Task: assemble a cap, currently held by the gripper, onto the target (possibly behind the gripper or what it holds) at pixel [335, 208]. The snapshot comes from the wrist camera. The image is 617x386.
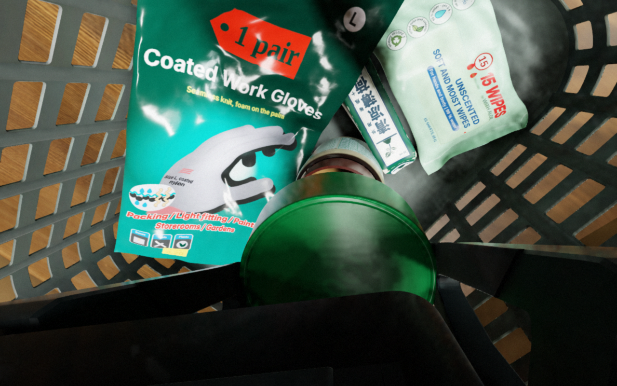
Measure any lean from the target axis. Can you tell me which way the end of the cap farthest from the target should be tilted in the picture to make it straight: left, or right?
Left
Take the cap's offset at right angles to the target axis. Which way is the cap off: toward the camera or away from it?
Toward the camera, 17.6 mm.
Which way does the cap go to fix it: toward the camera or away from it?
Away from the camera, 17.6 mm.
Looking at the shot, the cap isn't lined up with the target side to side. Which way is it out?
Right
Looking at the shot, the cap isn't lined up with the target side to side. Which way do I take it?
Left
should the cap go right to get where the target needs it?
no
